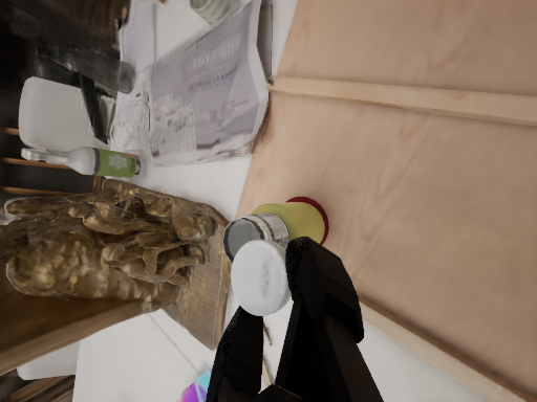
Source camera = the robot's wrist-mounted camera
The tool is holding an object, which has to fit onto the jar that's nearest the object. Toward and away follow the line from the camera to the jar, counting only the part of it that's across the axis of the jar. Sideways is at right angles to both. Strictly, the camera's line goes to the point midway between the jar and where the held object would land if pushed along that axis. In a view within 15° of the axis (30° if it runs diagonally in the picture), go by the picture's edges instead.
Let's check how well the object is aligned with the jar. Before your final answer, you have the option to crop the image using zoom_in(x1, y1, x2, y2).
zoom_in(190, 190, 390, 390)
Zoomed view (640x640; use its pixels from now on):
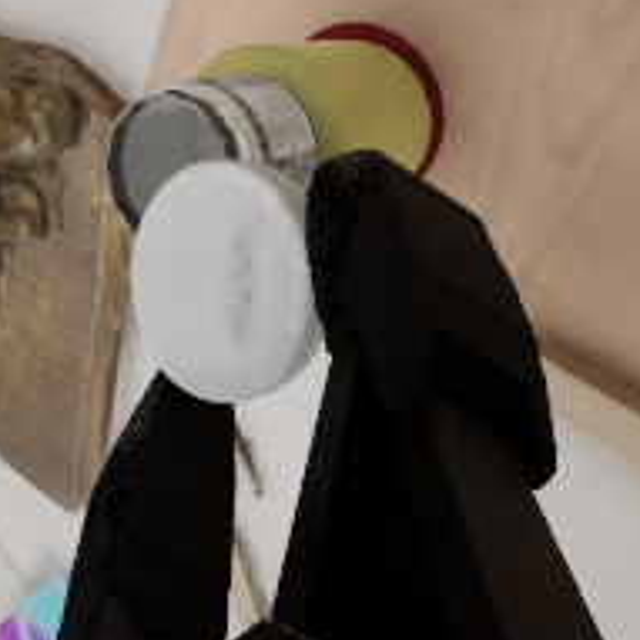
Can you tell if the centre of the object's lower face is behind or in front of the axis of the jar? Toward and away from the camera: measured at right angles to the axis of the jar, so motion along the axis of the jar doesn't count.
in front
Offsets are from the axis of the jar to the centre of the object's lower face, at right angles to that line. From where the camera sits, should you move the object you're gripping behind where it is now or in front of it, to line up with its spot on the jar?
Behind
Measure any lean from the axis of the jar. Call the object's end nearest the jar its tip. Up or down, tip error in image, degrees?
Down 12.7°
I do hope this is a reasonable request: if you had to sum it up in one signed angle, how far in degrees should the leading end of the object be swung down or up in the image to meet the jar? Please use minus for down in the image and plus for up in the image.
+12.7°
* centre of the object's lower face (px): (236, 272)
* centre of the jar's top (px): (163, 173)
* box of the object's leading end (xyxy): [156, 159, 334, 396]
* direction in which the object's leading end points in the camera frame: [0.59, 0.19, 0.78]
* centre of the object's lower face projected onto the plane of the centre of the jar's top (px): (273, 252)
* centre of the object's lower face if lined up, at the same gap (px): (122, 184)
